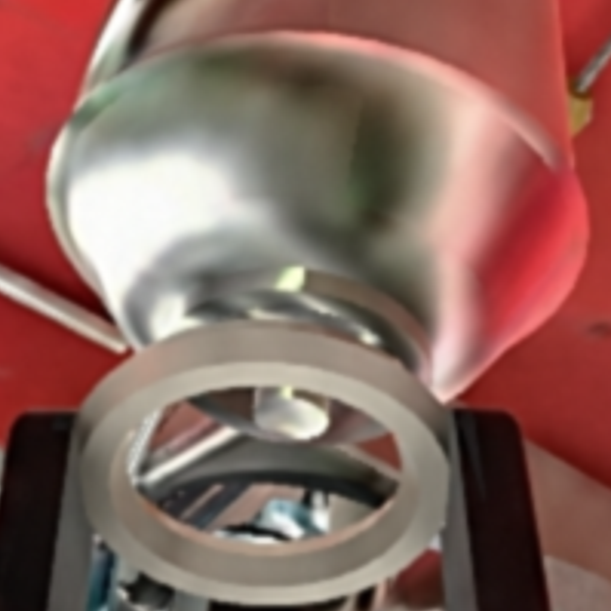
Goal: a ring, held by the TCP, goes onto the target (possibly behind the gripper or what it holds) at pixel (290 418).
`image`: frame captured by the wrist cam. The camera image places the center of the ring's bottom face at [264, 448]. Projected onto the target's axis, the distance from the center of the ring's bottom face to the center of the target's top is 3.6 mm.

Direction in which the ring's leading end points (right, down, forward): [0.05, -0.52, 0.85]
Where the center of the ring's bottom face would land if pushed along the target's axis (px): [267, 417]
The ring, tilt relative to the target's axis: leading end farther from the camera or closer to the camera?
Farther
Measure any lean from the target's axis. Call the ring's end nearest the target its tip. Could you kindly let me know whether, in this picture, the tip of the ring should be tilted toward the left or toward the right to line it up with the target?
The tip should be tilted toward the right.
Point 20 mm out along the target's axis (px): [271, 605]
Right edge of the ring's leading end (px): [452, 461]
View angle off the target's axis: 59°
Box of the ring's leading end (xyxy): [76, 312, 452, 564]
